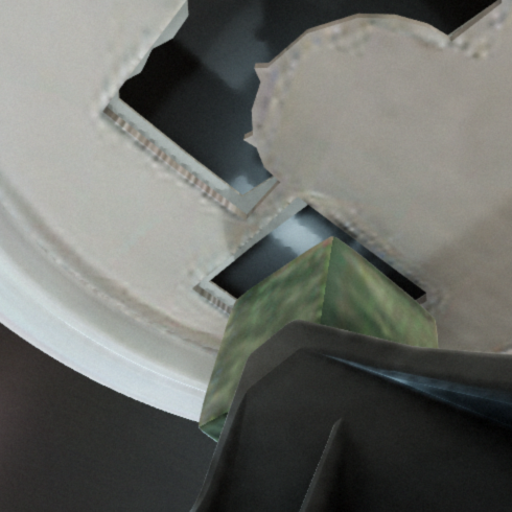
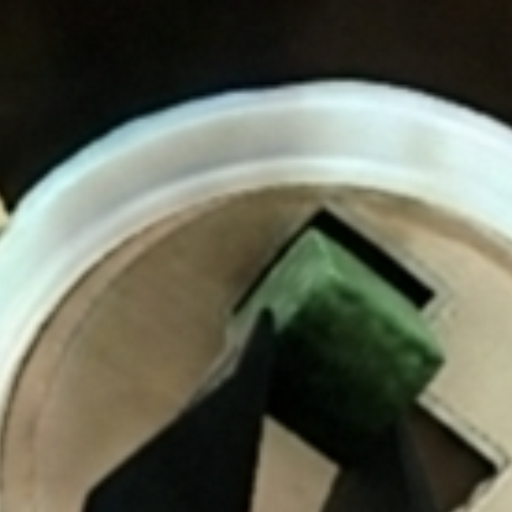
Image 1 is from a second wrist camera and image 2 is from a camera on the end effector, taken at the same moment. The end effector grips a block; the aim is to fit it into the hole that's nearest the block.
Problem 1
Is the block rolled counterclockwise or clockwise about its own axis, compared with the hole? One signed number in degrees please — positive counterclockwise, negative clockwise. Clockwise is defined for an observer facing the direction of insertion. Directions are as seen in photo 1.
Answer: -2
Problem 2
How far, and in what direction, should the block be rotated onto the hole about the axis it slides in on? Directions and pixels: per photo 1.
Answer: 2 degrees counterclockwise
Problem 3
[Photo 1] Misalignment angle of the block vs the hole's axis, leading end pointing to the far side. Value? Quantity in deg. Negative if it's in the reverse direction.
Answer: -2
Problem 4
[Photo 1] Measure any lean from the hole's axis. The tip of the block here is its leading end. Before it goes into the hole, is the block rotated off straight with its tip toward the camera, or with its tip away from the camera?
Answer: It's rotated with its tip toward the camera.
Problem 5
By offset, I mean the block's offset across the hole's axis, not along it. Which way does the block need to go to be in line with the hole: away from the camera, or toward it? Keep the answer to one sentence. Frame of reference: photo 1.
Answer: It needs to go away from the camera.
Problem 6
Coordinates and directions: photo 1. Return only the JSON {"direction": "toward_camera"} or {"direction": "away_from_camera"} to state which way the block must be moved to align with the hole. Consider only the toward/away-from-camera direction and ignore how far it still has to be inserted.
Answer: {"direction": "away_from_camera"}
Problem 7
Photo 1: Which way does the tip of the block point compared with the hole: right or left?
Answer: Right
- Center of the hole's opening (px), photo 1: (310, 294)
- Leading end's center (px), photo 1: (334, 307)
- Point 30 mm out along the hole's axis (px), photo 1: (300, 424)
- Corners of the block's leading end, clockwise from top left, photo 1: (232, 298), (333, 229), (439, 317), (334, 371)
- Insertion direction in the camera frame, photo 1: [0.05, -0.57, 0.82]
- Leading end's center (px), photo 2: (320, 316)
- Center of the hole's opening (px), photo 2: (341, 303)
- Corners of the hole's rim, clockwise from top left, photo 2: (324, 193), (456, 291), (358, 408), (227, 315)
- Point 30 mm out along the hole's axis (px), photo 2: (355, 367)
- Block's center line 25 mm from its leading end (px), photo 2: (337, 365)
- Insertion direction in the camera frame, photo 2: [-0.02, -0.18, 0.98]
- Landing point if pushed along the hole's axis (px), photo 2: (319, 308)
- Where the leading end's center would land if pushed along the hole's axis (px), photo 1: (334, 292)
